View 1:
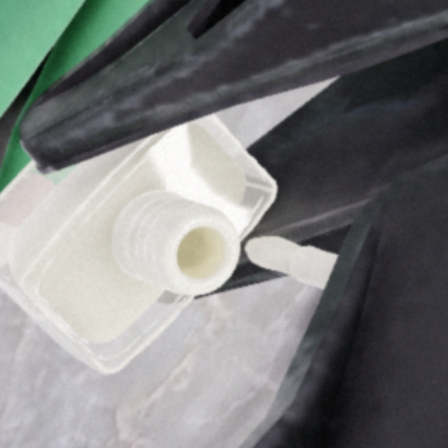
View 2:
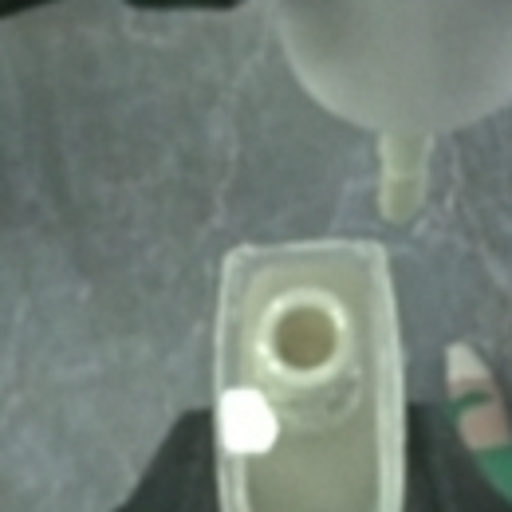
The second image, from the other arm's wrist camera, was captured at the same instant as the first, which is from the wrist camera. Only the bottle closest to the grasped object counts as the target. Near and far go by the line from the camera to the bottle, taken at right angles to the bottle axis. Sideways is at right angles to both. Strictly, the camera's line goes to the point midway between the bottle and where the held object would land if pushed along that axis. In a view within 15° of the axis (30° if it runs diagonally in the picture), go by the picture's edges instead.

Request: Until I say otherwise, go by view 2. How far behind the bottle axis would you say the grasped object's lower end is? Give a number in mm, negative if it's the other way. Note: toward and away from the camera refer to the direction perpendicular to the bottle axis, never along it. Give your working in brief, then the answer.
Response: View 2: leading end at (402,211), bottle at (306,337)
View 1: leading end at (254,246), bottle at (202,253)
Let g be the gap along the axis, d the offset away from view 2's camera, and s the offset to the right in view 2
s ≈ 8.7 mm
In view 2 it looks 9.3 mm out along the axis: 0.31 g + 0.94 d - 0.12 s = 9.3
In view 1 it looks 5.1 mm out along the axis: 0.47 g - 0.43 d - 0.77 s = 5.1
Solving: g = 27.0 mm, d = 2.1 mm
=> 2.1
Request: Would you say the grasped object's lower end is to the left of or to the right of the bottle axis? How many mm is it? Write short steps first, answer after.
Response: Leading end at (402,211), bottle at (306,337)
Gap along the axis ≈ 26.8 mm
Pushed straight in, it lands at (390,318)
Its miss has a component of 84.2 px to the right
Scale that way ≈ 9.67 px/mm
Offset = 84.2 / 9.67 = 8.7 mm
=> 8.7 mm right
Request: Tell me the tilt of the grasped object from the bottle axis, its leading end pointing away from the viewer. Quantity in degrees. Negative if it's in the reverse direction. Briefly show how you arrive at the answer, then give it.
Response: If it were straight, the grasped object would be seen about 25° from end-on
It's seen about 25° from end-on
Its rear end leans 25 - 25 = 0°
=> 0
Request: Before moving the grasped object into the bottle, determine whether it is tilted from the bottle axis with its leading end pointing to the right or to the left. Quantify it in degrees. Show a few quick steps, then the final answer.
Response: Leading end at (402,211)
20 mm back along its center line: (408,83)
If it were straight, that would be at (417,84)
The difference has a component of 8.4 px to the left
At about 15.36 px/mm, that's 8.4 / 15.36 = 0.5 mm
Its rear end leans asin(0.5 / 20) = 1° that way, so its leading end points to the right
=> 1° right
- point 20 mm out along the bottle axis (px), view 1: (281,279)
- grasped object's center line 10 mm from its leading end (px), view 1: (302,262)
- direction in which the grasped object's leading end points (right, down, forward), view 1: [-0.53, -0.02, 0.85]
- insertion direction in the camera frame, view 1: [-0.52, 0.00, 0.86]
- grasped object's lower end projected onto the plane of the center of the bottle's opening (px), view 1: (150,214)
